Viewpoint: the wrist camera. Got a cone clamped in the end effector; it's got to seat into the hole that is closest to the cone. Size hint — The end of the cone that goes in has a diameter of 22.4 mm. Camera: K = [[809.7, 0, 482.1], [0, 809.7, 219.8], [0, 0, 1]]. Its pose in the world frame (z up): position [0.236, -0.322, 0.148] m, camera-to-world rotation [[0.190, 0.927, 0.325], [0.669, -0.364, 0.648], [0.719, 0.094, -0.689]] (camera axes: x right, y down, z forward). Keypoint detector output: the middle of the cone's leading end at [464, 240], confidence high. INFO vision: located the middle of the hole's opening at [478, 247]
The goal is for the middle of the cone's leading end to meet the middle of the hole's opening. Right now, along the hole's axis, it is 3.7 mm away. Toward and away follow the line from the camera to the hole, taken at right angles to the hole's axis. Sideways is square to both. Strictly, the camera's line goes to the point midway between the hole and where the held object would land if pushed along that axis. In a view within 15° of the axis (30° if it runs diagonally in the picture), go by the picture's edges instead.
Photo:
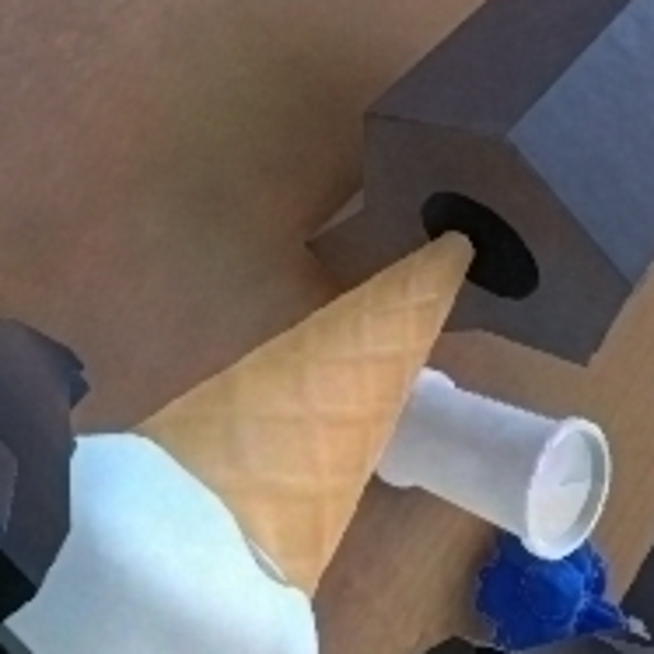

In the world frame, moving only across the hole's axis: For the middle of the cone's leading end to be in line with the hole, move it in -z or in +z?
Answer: -z

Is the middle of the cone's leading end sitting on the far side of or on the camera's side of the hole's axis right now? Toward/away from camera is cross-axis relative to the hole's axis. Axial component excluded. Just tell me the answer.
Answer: camera's side

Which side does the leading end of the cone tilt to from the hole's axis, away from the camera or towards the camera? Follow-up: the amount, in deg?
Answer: away, 4.7 degrees

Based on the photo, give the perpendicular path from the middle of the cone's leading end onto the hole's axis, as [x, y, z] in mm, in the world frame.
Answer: [5.0, 1.7, -2.8]

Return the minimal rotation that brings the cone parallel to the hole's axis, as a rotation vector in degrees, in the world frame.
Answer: [3, 1, 3]

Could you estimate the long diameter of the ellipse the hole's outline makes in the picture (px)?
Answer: 142 px

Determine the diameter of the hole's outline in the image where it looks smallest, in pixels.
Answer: 70 px

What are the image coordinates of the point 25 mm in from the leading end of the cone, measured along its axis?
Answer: [361, 355]

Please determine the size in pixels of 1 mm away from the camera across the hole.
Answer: 3.0

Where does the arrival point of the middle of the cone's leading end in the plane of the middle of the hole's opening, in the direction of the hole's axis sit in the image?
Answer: [478, 224]

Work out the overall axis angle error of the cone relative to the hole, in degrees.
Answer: 4.7 degrees
